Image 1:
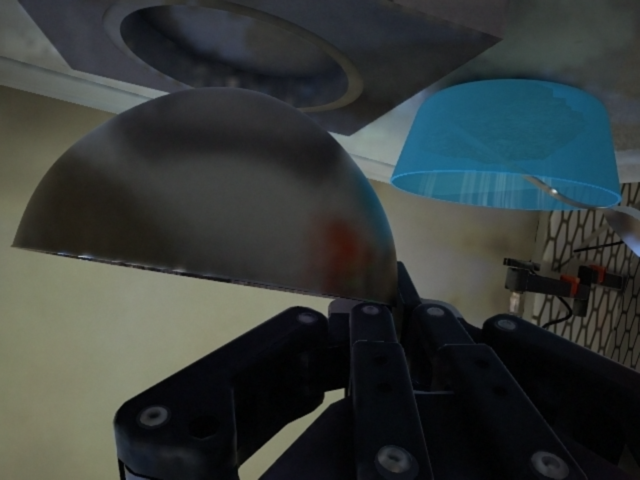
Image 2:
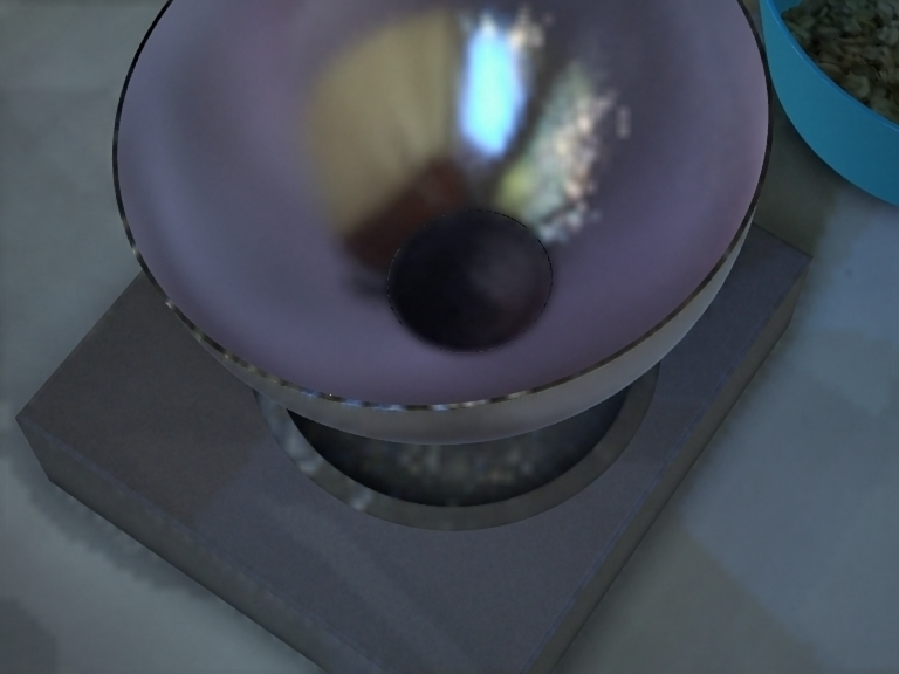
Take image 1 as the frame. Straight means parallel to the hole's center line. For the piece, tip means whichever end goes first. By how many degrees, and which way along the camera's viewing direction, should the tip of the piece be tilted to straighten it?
6° toward the camera
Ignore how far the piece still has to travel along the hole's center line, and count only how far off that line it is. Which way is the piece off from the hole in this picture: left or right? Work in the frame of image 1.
right
